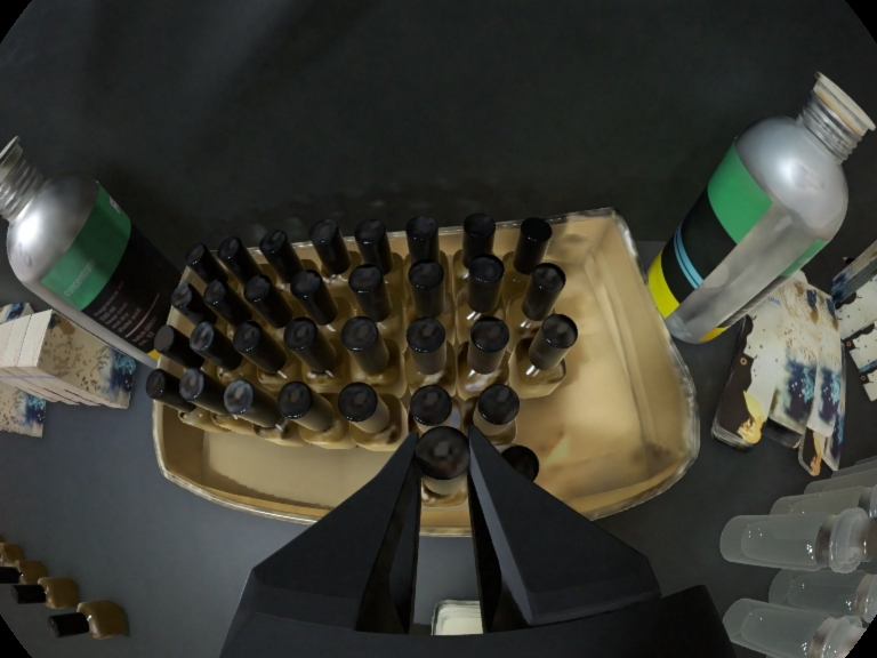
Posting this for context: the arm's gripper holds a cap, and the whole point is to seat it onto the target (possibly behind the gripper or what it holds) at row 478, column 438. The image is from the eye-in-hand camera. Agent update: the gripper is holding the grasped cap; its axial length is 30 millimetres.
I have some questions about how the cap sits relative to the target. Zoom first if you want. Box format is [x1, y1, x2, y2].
[360, 430, 480, 550]
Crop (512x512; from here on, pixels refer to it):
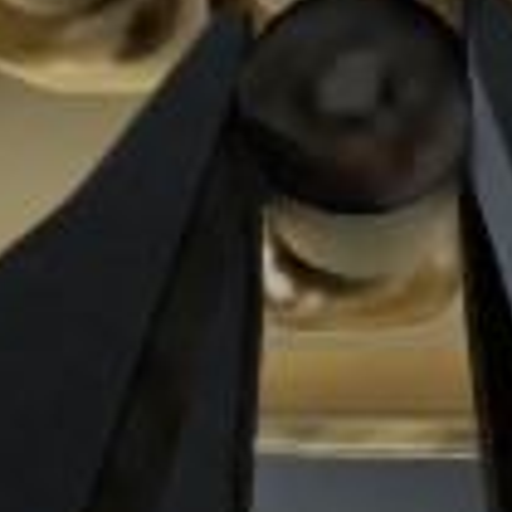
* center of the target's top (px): [337, 210]
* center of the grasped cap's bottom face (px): [361, 185]
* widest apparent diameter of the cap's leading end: 195 px
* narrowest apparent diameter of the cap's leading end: 185 px
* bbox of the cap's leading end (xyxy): [264, 93, 458, 279]
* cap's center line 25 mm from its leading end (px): [358, 111]
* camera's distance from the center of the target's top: 13.2 cm
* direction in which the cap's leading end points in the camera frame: [0.02, 0.56, 0.83]

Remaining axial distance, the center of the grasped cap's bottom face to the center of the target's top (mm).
Unclear when looking along the axis: about 0 to 11 mm. A look from the side would settle it.
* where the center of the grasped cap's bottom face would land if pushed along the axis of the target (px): [362, 186]

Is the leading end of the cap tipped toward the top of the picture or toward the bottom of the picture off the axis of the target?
down

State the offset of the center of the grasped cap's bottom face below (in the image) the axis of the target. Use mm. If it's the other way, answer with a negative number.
-2

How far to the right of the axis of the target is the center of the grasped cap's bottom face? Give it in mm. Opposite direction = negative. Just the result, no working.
2

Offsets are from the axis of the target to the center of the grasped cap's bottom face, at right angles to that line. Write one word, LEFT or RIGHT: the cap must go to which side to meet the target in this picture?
LEFT
